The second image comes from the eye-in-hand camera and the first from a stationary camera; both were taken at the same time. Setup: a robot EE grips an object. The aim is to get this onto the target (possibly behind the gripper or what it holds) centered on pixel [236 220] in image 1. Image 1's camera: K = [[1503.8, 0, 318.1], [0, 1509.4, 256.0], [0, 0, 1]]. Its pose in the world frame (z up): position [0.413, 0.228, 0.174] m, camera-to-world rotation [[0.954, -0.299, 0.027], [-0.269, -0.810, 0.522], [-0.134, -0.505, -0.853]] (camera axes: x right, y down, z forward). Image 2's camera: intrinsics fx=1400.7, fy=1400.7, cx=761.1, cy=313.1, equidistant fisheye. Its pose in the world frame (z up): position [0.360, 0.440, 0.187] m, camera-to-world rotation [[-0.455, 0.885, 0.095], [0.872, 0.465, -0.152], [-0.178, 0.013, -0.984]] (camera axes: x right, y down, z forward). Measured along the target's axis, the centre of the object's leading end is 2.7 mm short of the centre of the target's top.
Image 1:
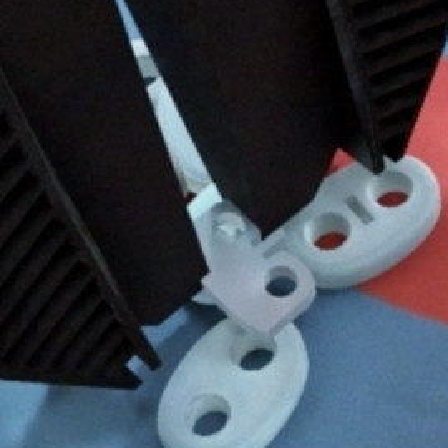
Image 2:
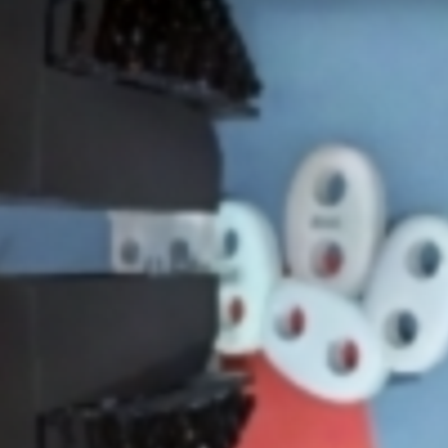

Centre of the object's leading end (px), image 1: (249, 270)
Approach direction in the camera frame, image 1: [0.13, 0.50, 0.85]
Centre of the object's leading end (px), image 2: (168, 244)
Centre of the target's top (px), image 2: (224, 276)
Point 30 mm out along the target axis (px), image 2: (104, 274)
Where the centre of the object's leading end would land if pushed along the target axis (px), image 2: (178, 245)
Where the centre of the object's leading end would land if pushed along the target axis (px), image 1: (252, 281)
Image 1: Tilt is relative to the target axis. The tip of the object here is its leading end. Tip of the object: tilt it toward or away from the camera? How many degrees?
Toward, 7°
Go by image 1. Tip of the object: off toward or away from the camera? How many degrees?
Away, 7°
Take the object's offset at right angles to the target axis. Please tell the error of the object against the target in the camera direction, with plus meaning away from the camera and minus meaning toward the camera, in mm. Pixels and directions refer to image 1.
-10 mm
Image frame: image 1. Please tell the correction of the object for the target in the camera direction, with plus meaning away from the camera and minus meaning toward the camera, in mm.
+10 mm
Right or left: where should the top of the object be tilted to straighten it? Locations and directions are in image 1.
left
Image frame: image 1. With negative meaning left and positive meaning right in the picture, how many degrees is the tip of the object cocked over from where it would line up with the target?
-4°
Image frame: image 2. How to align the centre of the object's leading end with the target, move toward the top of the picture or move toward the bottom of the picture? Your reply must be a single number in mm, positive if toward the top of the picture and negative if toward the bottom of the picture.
-4
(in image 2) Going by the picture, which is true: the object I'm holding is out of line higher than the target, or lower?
higher
